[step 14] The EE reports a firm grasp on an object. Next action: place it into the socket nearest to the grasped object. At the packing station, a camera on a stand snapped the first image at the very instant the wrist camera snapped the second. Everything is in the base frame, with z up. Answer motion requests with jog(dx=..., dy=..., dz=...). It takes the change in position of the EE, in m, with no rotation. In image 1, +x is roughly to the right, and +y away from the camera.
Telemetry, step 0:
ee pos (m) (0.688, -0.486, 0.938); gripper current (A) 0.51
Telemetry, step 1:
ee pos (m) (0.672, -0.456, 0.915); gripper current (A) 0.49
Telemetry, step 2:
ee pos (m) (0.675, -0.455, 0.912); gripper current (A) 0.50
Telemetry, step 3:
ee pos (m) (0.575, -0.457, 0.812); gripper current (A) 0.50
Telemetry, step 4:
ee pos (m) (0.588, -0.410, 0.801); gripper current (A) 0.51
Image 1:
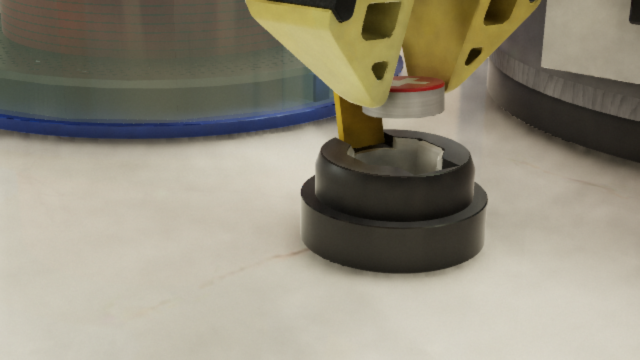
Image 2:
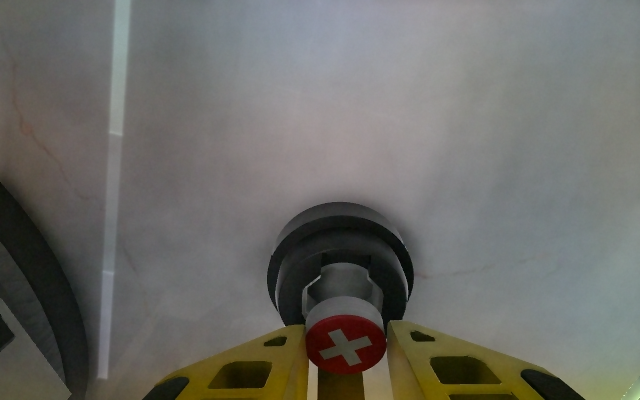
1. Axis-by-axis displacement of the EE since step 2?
(-0.087, 0.045, -0.111)
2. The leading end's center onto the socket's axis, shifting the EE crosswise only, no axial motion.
jog(dx=-0.001, dy=0.000, dz=0.000)
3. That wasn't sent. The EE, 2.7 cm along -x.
jog(dx=-0.027, dy=0.000, dz=0.000)
